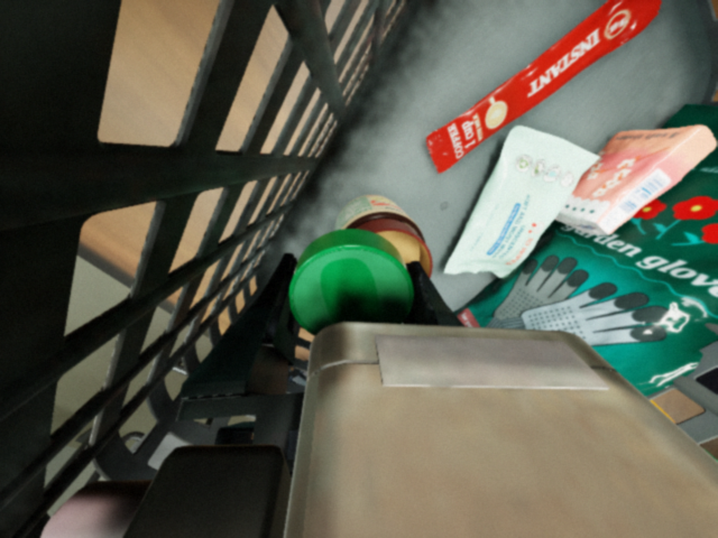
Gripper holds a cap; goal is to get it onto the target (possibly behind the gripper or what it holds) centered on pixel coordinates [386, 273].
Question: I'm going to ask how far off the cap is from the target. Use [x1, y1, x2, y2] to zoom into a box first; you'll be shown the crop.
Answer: [190, 140, 450, 400]
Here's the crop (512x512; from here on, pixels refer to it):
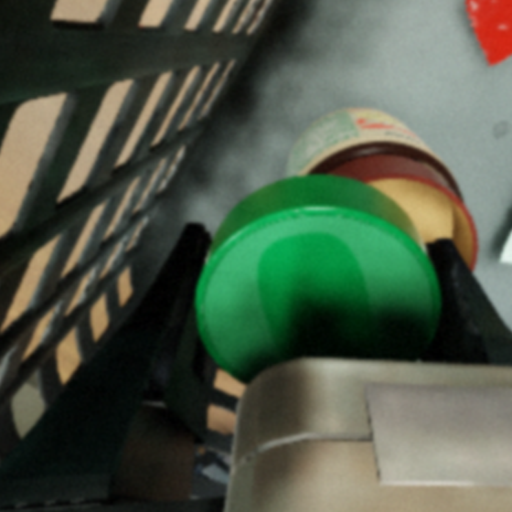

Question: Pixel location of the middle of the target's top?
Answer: [386, 262]

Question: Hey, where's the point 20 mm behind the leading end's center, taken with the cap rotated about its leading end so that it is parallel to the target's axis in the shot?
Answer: [322, 317]

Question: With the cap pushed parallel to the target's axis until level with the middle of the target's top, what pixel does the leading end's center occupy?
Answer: [317, 272]

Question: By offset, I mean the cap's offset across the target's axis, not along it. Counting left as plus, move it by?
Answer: -22 mm

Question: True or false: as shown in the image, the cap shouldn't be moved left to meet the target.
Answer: True

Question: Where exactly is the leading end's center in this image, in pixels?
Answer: [318, 277]

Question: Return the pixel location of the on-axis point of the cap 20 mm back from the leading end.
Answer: [319, 318]

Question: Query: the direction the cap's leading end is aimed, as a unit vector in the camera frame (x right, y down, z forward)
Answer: [-0.05, -0.50, 0.86]

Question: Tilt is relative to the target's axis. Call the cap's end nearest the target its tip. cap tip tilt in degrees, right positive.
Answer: 2

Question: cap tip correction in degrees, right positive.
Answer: -2

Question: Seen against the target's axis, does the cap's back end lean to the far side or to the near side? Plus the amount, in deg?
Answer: 0°

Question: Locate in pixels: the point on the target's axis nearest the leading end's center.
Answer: [388, 267]

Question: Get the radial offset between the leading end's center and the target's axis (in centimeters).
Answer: 2.2 cm
